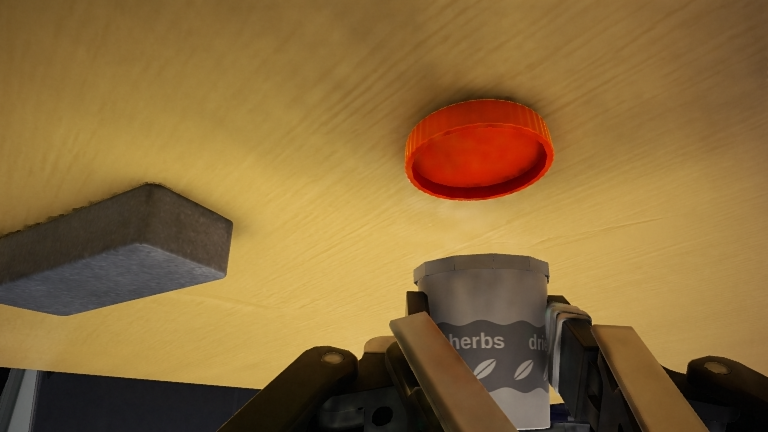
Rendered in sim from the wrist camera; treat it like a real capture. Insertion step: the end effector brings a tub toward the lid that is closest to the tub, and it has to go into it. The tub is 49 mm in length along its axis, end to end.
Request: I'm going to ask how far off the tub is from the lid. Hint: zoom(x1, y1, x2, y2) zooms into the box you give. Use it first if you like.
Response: zoom(300, 12, 720, 432)
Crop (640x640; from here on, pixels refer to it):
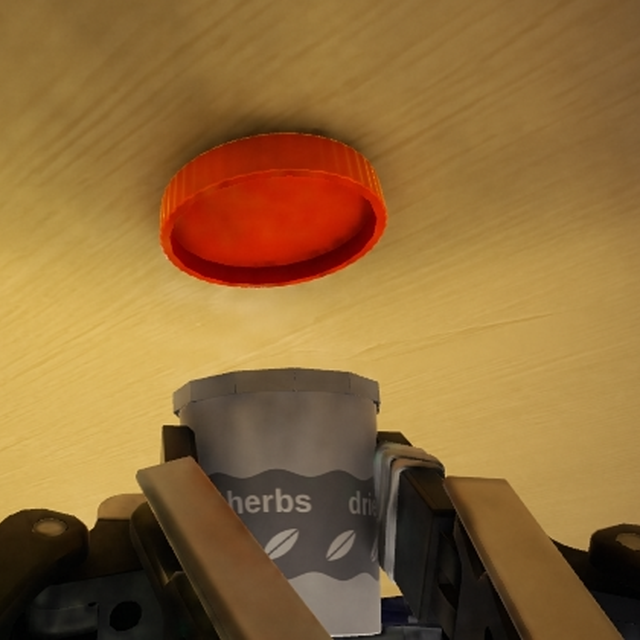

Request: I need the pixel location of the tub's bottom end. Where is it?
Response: [274, 393]

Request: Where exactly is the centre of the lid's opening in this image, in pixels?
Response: [271, 236]

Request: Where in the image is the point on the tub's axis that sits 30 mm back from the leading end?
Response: [282, 532]

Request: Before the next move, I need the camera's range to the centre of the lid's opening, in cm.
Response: 18.5 cm

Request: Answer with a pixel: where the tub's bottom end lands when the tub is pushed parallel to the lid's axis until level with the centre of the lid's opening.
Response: [262, 259]

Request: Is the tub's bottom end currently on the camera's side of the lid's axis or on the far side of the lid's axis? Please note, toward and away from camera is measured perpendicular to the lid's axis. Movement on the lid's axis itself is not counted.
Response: Far side

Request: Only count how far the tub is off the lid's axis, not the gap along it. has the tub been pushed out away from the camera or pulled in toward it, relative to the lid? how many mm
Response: pushed out away from the camera, 10.6 mm

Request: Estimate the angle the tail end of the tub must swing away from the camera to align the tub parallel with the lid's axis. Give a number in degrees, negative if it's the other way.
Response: -7.0

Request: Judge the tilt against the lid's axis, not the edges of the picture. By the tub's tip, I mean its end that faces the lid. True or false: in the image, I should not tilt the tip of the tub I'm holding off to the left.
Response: False

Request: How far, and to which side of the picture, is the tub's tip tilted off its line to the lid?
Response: 2.0° to the right
